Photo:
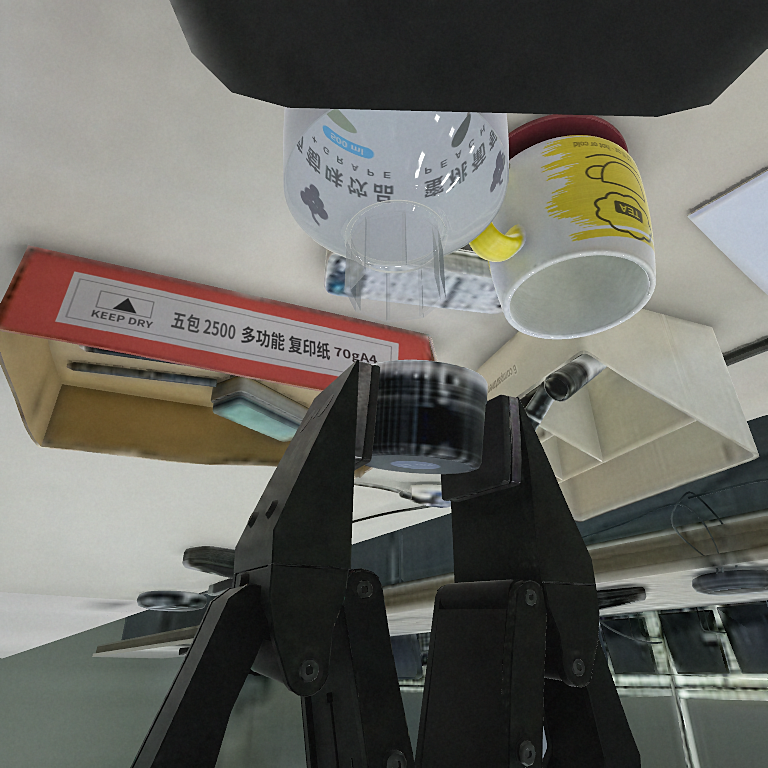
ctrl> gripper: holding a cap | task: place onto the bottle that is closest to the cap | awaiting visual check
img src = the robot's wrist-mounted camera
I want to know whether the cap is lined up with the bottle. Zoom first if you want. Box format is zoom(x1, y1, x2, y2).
zoom(260, 200, 540, 480)
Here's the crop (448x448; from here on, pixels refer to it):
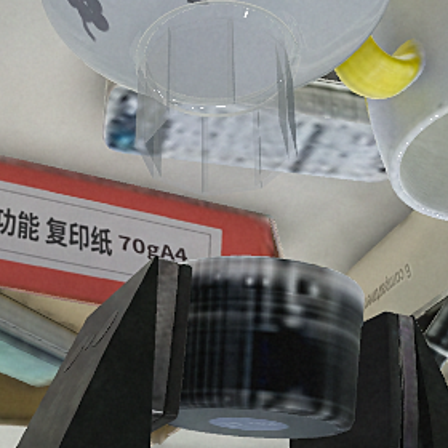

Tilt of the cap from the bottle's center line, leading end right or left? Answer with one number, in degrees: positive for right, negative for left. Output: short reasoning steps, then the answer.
Leading end at (256, 290)
20 mm back along its center line: (248, 422)
If it were straight, that would be at (261, 416)
The difference has a component of 12.7 px left
At about 7.06 px/mm, that's 12.7 / 7.06 = 1.8 mm
Its tail end leans asin(1.8 / 20) = 5° that way, so its leading end points right
Answer: 5

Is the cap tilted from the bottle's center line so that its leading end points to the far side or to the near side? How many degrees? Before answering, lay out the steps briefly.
If it were straight, the cap would be seen about 62° from end-on
It's seen about 73° from end-on
Its tail end leans 73 - 62 = 11° to the far side, so its leading end points to the near side
Answer: 11° to the near side

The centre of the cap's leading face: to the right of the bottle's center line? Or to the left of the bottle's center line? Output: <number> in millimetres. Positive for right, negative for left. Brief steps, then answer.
Leading end at (256, 290), bottle at (216, 152)
Gap along the axis ≈ 24.4 mm
Pushed straight on, it lands at (251, 157)
Its miss has a component of 34.3 px right
Scale that way ≈ 6.18 px/mm
Offset = 34.3 / 6.18 = 5.6 mm
Answer: 5.6

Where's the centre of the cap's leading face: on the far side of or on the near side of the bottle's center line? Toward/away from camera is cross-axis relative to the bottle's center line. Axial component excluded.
Far side
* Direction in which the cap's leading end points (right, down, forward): [0.08, -0.96, 0.29]
